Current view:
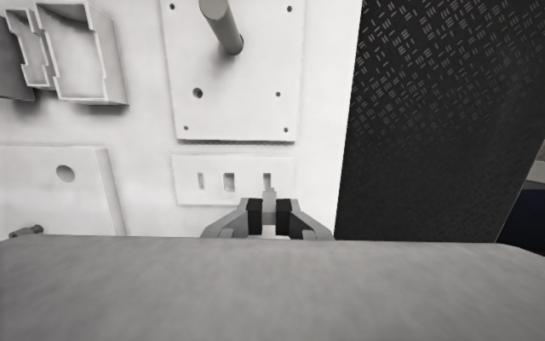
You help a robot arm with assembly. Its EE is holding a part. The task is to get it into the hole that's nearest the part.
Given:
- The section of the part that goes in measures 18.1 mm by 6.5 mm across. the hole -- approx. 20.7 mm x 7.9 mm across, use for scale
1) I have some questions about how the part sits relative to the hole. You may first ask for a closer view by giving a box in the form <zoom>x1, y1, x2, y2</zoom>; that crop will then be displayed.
<zoom>220, 140, 320, 240</zoom>
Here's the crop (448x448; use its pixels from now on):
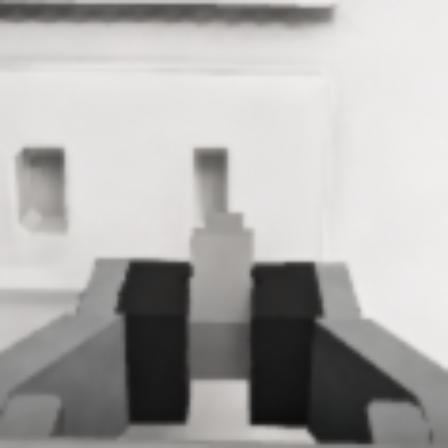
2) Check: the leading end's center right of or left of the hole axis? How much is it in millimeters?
Right, 3.7 mm
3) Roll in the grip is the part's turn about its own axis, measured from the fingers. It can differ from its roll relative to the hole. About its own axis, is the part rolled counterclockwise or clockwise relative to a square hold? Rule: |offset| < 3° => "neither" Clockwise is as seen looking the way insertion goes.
neither
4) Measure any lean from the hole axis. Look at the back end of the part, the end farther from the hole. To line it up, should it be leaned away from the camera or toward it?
Toward it
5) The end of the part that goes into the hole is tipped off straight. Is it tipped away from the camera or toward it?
toward
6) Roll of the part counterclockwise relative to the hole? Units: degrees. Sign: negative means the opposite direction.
0
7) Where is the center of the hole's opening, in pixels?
(209, 194)
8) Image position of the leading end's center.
(223, 260)
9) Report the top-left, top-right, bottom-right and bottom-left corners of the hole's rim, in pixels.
(192, 149), (228, 149), (227, 239), (191, 238)
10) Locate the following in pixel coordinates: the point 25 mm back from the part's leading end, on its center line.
(219, 349)
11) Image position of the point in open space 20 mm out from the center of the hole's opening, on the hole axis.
(206, 227)
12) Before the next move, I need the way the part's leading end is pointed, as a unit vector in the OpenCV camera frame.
[0.01, -0.33, 0.94]
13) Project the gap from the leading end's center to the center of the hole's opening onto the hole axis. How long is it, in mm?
Unclear from this far: roughly 30 to 47 mm. A closer look would help.
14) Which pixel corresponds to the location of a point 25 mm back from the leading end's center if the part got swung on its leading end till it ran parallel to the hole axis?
(220, 334)
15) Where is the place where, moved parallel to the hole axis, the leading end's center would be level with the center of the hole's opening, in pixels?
(226, 195)
